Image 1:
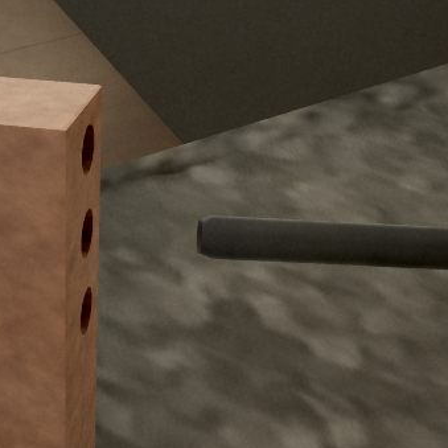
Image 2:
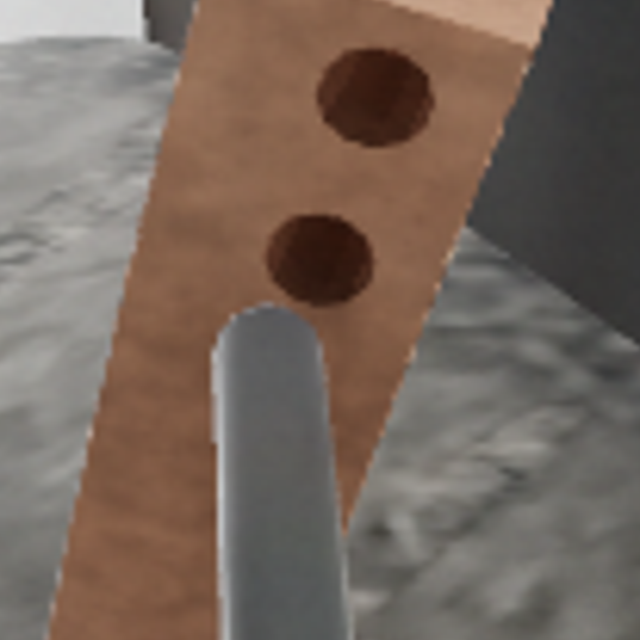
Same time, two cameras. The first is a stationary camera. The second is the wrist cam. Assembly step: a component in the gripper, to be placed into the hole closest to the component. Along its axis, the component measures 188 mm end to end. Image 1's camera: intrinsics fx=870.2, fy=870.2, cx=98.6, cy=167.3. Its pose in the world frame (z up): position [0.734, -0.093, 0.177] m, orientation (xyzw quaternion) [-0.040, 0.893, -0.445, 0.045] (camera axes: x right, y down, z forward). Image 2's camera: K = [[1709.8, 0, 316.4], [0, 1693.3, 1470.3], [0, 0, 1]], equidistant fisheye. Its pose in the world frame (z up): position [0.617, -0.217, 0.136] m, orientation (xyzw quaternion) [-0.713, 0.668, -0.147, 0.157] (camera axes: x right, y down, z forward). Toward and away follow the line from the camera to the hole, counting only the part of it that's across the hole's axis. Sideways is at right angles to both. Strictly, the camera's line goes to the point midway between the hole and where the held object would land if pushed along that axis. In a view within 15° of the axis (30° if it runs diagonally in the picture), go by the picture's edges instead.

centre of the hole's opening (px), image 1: [87, 233]
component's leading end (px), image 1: [199, 236]
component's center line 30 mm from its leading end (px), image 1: [371, 245]
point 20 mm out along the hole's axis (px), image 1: [199, 246]
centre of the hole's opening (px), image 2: [319, 260]
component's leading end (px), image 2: [267, 336]
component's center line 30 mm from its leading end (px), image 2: [284, 598]
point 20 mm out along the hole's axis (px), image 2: [270, 364]
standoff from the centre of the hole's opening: 20 mm
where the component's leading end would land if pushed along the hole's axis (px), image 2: [316, 235]
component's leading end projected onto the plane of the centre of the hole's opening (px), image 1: [86, 223]
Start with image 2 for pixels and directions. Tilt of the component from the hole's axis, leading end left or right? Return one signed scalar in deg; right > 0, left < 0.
-15
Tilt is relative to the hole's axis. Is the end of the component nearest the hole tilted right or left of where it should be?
left
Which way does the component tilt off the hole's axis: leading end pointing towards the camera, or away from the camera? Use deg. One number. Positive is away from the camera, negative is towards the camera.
-1
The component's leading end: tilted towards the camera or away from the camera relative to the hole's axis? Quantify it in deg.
towards, 1°
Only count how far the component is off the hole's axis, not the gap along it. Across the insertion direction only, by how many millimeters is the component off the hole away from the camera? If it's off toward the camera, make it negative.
-2 mm
